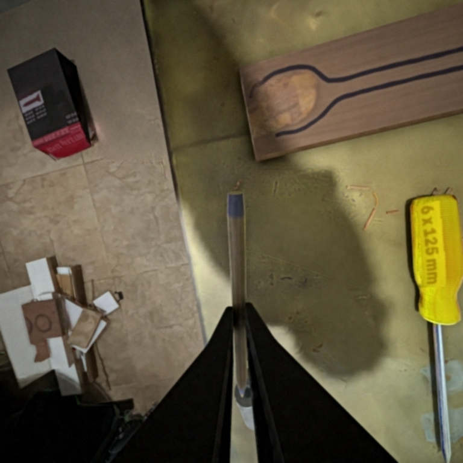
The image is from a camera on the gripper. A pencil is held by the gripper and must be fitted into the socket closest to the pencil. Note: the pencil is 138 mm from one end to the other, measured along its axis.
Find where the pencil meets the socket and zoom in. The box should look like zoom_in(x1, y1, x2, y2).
zoom_in(210, 340, 310, 440)
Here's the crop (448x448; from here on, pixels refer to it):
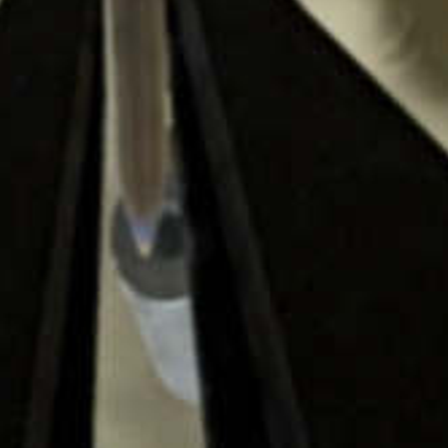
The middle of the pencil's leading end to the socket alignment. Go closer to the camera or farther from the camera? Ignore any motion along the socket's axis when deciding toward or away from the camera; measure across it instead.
farther
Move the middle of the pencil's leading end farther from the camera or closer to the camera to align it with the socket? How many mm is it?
farther, 2.8 mm
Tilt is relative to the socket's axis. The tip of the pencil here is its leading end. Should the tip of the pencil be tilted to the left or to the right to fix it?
The tip should be tilted to the right.
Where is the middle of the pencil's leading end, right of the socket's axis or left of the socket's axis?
left
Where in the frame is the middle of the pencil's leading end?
(145, 249)
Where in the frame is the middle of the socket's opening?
(166, 230)
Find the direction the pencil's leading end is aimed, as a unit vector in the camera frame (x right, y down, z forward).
[0.04, 0.91, 0.41]
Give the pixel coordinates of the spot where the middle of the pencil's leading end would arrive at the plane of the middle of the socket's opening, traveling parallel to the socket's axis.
(150, 262)
